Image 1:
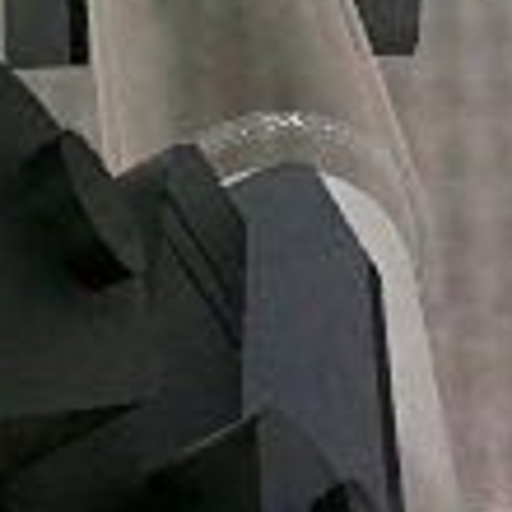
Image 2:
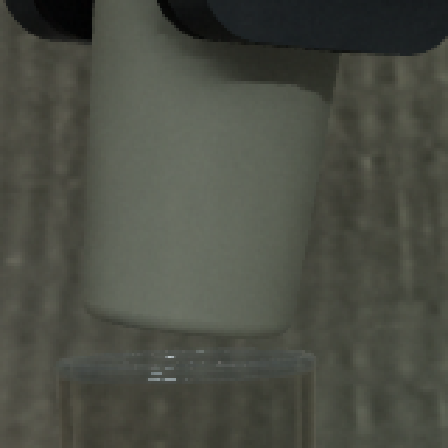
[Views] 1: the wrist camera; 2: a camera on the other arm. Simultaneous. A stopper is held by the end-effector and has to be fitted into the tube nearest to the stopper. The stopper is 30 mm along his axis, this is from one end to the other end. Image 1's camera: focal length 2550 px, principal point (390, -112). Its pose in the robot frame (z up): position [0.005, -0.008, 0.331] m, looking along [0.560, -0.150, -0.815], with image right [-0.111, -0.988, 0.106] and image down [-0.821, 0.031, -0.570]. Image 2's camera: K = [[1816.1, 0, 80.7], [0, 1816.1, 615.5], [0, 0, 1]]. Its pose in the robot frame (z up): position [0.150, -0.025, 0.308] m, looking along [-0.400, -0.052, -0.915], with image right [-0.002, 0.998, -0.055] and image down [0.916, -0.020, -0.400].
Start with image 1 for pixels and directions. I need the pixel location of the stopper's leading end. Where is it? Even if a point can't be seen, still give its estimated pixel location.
(282, 282)

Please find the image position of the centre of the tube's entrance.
(278, 265)

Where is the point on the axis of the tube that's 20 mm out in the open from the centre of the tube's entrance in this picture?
(319, 438)

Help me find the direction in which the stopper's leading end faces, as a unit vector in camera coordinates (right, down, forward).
[-0.03, -0.30, 0.95]

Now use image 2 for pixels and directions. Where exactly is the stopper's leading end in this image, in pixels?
(185, 325)

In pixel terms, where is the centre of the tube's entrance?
(185, 357)

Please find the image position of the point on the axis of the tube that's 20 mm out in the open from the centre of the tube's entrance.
(180, 89)

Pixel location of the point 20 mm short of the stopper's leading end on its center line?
(214, 56)

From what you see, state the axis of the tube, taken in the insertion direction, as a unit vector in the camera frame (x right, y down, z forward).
[0.03, 0.98, 0.20]

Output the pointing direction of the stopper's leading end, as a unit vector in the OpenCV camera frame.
[-0.10, 0.96, 0.25]

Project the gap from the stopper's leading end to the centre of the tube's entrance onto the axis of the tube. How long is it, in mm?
2.4 mm

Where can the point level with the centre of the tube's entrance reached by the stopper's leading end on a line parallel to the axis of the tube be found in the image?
(185, 357)

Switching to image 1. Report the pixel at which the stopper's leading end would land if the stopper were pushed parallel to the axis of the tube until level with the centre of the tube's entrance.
(278, 264)

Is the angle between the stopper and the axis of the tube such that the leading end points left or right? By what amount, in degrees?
right, 7°

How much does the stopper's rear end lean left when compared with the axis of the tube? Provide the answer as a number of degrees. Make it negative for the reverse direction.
7

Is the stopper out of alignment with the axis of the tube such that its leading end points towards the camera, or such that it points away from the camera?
away

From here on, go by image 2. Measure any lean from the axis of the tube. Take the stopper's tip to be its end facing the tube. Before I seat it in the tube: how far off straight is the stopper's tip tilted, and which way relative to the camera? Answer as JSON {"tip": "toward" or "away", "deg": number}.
{"tip": "away", "deg": 3}
